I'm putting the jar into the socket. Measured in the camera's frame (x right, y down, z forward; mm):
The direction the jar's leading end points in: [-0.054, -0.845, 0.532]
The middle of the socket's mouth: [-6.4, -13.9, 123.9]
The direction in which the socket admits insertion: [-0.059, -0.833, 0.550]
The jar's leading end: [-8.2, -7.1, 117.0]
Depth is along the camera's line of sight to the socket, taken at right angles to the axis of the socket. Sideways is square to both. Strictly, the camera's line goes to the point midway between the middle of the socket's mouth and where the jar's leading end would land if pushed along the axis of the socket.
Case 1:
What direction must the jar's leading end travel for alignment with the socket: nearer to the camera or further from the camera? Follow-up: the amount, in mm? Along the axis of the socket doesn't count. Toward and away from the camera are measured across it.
2.0 mm further

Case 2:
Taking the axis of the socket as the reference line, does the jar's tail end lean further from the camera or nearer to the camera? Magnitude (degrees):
1° further

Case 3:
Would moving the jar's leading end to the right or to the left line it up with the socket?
Right
